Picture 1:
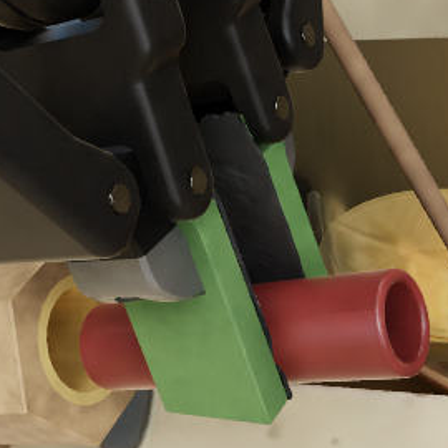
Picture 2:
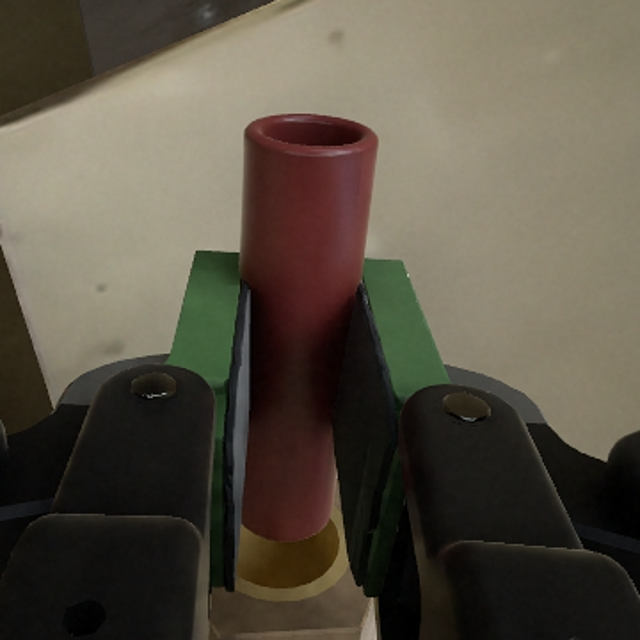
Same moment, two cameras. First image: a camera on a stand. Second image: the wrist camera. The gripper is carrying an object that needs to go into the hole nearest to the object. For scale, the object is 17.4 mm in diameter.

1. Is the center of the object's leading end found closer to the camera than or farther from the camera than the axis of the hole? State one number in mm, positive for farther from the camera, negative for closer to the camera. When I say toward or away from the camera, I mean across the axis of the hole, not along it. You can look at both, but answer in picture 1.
+0.5
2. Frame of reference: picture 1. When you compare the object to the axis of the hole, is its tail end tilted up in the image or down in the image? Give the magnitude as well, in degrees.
1° up
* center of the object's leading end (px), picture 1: (107, 345)
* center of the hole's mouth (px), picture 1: (84, 338)
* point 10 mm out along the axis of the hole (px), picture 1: (121, 335)
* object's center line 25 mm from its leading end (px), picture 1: (205, 337)
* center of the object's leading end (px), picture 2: (282, 504)
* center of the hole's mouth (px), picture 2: (277, 536)
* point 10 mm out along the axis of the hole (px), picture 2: (280, 493)
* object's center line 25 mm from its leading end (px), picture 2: (291, 387)
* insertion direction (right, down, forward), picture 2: [-0.05, 0.89, 0.46]
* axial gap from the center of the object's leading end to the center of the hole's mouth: 5.7 mm
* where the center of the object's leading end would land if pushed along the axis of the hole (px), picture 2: (280, 528)
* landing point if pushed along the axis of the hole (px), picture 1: (87, 347)
